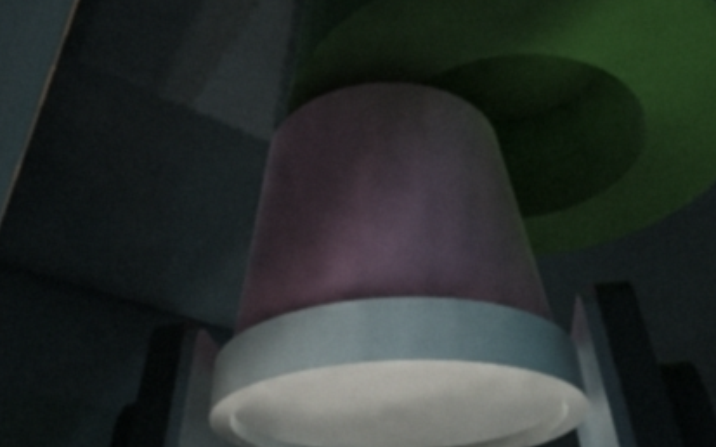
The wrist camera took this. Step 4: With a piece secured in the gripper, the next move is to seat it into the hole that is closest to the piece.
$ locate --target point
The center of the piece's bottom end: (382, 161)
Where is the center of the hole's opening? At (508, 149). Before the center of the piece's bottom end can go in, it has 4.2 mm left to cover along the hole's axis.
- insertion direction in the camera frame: [0.07, -0.81, 0.58]
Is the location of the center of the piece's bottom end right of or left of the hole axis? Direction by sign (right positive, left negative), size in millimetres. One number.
-24.3
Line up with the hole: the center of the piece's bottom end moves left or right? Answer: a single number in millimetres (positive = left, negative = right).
-24.3
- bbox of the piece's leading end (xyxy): [268, 81, 497, 221]
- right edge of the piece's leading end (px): (498, 151)
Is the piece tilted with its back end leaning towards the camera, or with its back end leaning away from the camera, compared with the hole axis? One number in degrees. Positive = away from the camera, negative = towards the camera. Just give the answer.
1
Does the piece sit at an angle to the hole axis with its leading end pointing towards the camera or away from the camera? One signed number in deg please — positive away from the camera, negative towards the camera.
-1
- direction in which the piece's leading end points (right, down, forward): [-0.02, -0.82, 0.57]
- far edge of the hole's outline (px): (501, 219)
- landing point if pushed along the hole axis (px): (383, 145)
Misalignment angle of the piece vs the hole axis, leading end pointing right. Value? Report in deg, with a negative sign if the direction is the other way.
-5
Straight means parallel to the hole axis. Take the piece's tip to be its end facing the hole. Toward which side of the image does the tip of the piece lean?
Left
